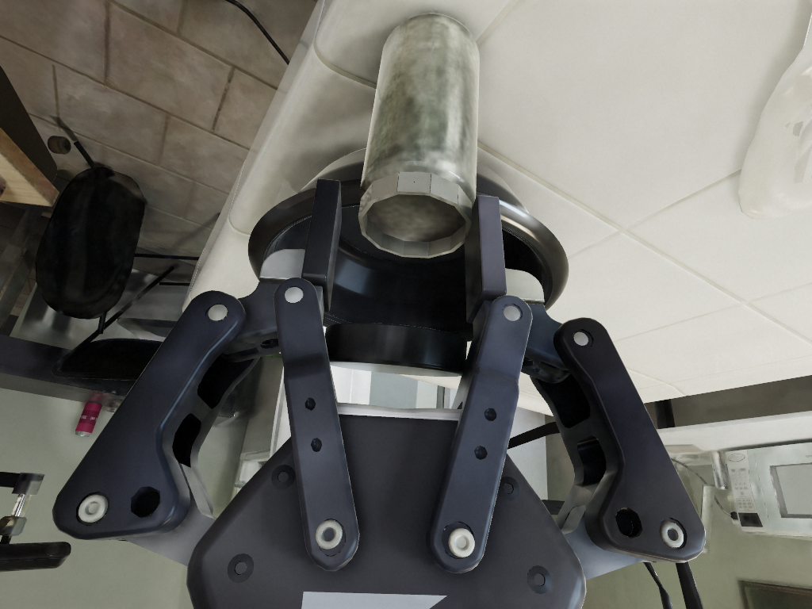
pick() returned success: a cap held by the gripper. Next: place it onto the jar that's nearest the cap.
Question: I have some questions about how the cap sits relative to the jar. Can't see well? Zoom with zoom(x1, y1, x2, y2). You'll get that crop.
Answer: zoom(230, 110, 560, 440)
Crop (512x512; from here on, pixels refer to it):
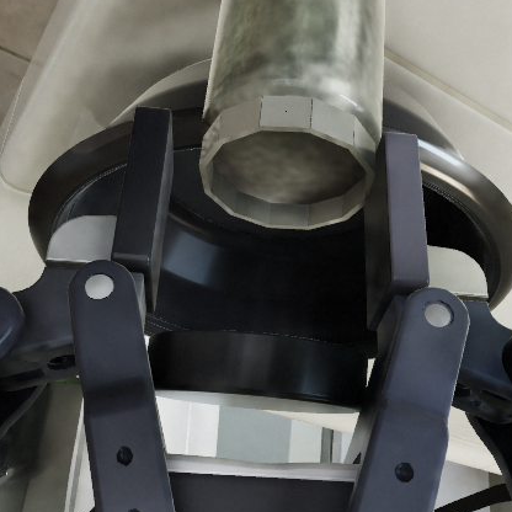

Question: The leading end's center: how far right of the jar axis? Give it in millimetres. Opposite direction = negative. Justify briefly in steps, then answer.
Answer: Leading end at [258, 349], jar at [286, 183]
Gap along the axis ≈ 37.0 mm
Pushed straight on, it lands at [273, 198]
Its miss has a component of 11.7 px left
Scale that way ≈ 4.48 px/mm
Offset = 11.7 / 4.48 = 2.6 mm
Final answer: -2.6

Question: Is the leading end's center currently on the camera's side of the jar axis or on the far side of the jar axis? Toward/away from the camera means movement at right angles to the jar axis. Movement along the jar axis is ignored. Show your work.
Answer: Leading end at [258, 349], jar at [286, 183]
Gap along the axis ≈ 37.0 mm
Pushed straight on, it lands at [273, 198]
Its miss has a component of 15.9 px away from the camera
Scale that way ≈ 2.57 px/mm
Offset = 15.9 / 2.57 = 6.2 mm
Final answer: far side

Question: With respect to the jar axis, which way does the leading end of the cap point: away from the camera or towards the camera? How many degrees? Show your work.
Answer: Leading end at [258, 349]
10 mm back along its center line: [254, 398]
If it were straight, that would be at [254, 395]
The difference has a component of 3.8 px away from the camera
At about 1.56 px/mm, that's 3.8 / 1.56 = 2.4 mm
Its rear end leans asin(2.4 / 10) = 14° that way, so its leading end points towards the camera
Final answer: towards, 14°
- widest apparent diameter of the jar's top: 175 px
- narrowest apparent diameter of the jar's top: 102 px
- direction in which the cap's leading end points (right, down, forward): [0.09, -0.98, 0.20]
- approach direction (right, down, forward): [0.08, -0.90, 0.43]
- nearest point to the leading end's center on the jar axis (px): [272, 338]
